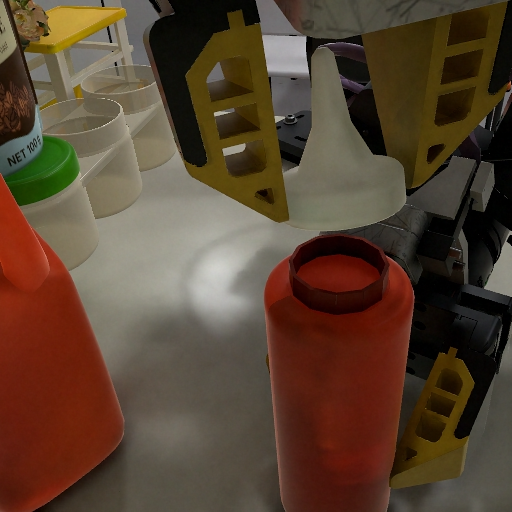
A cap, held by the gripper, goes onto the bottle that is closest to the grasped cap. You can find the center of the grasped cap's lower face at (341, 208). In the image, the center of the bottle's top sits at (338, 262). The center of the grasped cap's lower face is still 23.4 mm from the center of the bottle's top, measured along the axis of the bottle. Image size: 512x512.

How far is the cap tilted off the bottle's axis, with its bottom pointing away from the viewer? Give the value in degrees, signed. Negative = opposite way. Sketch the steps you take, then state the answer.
If it were straight, the cap would be seen about 57° from end-on
It's seen about 71° from end-on
Its top leans 71 - 57 = 14° away from the viewer, so its bottom points toward the viewer
=> -14
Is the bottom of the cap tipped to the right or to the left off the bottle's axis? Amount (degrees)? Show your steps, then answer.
Bottom at (341, 208)
30 mm back along its center line: (330, 115)
If it were straight, that would be at (344, 121)
The difference has a component of 14.5 px to the left
At about 3.42 px/mm, that's 14.5 / 3.42 = 4.2 mm
Its top leans asin(4.2 / 30) = 8° that way, so its bottom points to the right
=> 8 deg right
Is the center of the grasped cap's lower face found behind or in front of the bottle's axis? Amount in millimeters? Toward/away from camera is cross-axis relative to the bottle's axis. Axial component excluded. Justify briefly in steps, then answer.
Bottom at (341, 208), bottle at (338, 262)
Gap along the axis ≈ 23.4 mm
Pushed straight on, it lands at (340, 265)
Its miss has a component of 3.3 px toward the viewer
Scale that way ≈ 1.79 px/mm
Offset = 3.3 / 1.79 = 1.8 mm
=> 1.8 mm in front
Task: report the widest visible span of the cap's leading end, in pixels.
128
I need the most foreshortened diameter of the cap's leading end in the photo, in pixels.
42
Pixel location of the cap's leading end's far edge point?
(344, 189)
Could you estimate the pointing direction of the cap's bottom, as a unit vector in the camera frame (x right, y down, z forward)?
[0.17, 0.91, 0.38]
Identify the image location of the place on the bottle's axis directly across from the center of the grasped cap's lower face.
(340, 205)
